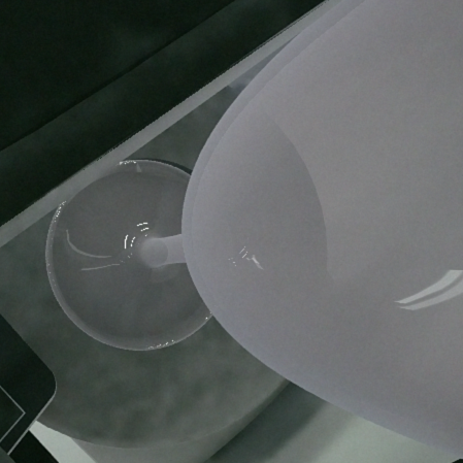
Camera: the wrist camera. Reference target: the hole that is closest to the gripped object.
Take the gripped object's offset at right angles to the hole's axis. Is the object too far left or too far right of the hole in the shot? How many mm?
Left, 3.4 mm
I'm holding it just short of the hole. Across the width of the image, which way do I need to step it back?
To the right.
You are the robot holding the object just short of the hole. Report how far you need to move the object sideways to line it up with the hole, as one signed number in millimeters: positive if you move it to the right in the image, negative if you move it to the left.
+3.4 mm
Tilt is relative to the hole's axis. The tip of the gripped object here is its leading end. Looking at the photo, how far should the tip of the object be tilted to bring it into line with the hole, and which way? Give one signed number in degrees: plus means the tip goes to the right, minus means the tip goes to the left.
4.1°
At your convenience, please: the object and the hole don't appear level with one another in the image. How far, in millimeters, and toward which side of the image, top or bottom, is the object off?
Toward the bottom, 1.0 mm
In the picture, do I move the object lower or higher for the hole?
Move it higher in the picture.
